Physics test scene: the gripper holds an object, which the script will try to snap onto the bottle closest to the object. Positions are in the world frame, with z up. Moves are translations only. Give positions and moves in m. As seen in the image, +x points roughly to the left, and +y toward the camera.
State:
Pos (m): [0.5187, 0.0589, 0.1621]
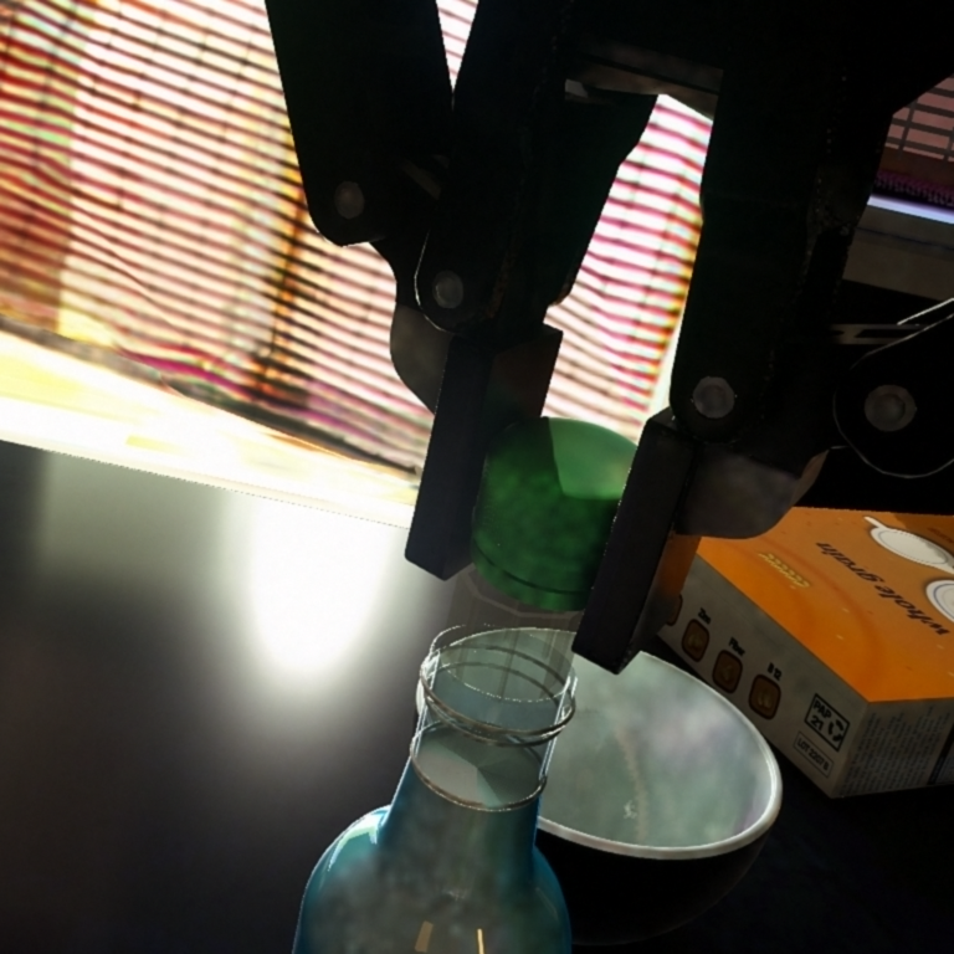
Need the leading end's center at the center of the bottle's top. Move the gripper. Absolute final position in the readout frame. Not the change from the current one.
[0.5215, 0.0591, 0.1565]

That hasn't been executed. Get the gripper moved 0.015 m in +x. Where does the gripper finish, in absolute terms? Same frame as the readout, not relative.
[0.5337, 0.0589, 0.1621]
